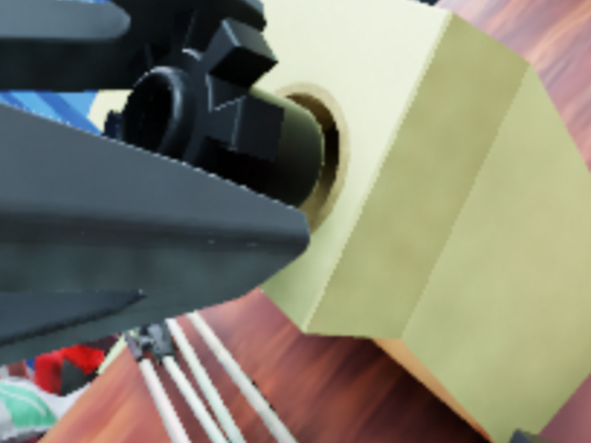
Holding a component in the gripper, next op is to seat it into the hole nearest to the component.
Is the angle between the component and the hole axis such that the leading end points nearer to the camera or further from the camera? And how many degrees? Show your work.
Leading end at [286, 162]
20 mm back along its center line: [143, 121]
If it were straight, that would be at [145, 120]
The difference has a component of 1.7 px further from the camera
At about 5.02 px/mm, that's 1.7 / 5.02 = 0.3 mm
Its back end leans asin(0.3 / 20) = 1° that way, so its leading end points nearer to the camera
Answer: Nearer, 1°
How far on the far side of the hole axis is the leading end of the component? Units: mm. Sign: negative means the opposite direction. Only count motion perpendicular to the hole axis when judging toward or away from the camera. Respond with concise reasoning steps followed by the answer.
Leading end at [286, 162], hole at [285, 162]
Gap along the axis ≈ 2.6 mm
Pushed straight in, it lands at [301, 166]
Its miss has a component of 17.0 px nearer to the camera
Scale that way ≈ 5.5 px/mm
Offset = 17.0 / 5.5 = 3.1 mm
Answer: -3.1
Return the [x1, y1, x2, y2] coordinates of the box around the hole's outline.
[238, 93, 339, 235]
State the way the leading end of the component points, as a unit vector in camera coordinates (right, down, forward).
[0.72, 0.28, 0.63]
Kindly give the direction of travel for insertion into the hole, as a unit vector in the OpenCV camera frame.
[0.71, 0.29, 0.64]
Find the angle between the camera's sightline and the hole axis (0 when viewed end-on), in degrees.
48°
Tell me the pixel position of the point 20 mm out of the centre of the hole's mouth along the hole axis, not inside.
[151, 122]
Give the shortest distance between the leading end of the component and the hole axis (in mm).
3.1 mm
